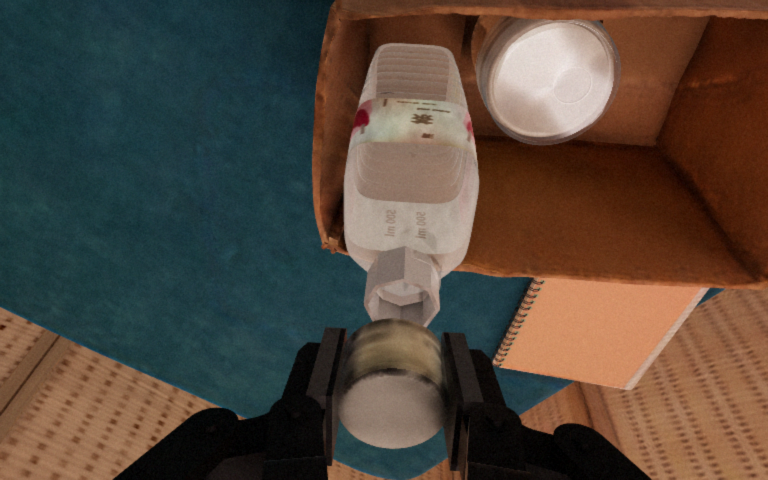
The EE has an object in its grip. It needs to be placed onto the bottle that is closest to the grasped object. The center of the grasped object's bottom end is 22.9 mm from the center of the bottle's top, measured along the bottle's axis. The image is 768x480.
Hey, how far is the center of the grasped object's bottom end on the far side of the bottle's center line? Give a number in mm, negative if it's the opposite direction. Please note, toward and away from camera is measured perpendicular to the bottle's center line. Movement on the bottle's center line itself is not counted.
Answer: 1
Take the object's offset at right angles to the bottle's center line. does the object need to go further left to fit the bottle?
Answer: no
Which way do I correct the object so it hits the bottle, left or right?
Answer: right
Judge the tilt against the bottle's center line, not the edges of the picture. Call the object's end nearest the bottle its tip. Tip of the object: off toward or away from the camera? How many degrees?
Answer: Away, 10°
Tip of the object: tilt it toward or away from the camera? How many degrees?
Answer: Toward, 10°
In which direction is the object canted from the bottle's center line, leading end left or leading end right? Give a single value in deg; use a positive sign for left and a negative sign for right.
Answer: 2
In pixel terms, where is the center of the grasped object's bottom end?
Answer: (393, 360)
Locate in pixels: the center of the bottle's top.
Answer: (401, 307)
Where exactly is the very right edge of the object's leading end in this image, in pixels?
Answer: (445, 361)
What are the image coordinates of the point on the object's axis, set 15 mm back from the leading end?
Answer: (393, 395)
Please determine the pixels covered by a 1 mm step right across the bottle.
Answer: 2.9
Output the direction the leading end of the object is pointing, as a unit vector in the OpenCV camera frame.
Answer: [0.02, -0.46, 0.89]
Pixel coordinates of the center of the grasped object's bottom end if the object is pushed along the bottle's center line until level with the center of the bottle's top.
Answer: (395, 308)
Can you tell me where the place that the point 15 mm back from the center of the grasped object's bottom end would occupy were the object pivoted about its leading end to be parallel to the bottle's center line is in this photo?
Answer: (391, 401)
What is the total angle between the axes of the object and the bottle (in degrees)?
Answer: 10
